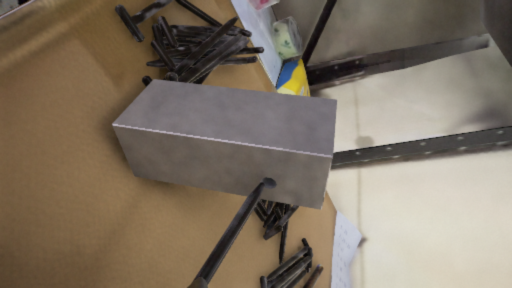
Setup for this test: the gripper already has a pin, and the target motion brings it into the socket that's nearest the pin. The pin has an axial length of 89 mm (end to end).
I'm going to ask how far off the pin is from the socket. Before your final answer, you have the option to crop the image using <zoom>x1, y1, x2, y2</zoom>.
<zoom>220, 150, 320, 250</zoom>
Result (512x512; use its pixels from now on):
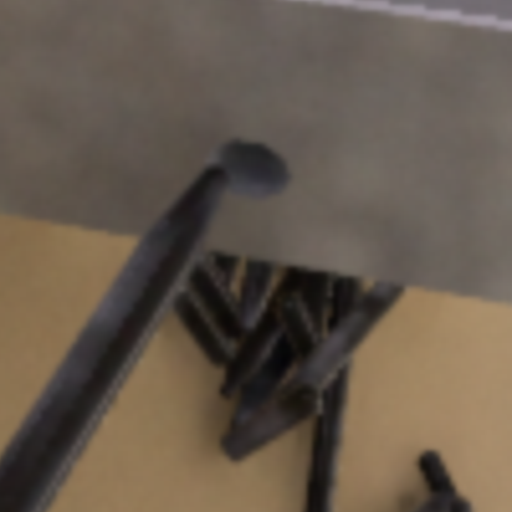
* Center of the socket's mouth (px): [248, 170]
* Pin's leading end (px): [220, 169]
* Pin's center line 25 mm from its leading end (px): [56, 431]
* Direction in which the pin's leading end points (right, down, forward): [0.48, -0.67, 0.57]
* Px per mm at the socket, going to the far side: 7.9
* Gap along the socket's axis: 1.3 mm
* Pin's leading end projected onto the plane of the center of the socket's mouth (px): [224, 157]
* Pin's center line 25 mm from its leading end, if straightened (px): [142, 443]

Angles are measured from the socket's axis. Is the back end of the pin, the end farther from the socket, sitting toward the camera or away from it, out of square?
Away from it

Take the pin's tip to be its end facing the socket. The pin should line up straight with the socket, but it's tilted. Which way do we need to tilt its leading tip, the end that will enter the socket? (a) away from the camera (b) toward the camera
a

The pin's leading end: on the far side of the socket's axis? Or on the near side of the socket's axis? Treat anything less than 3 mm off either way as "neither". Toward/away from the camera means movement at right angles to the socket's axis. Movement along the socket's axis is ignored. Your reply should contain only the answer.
neither

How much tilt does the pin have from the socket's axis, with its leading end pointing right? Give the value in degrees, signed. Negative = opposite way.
+14.1

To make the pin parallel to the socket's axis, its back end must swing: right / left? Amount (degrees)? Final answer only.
Right, 14.1 degrees
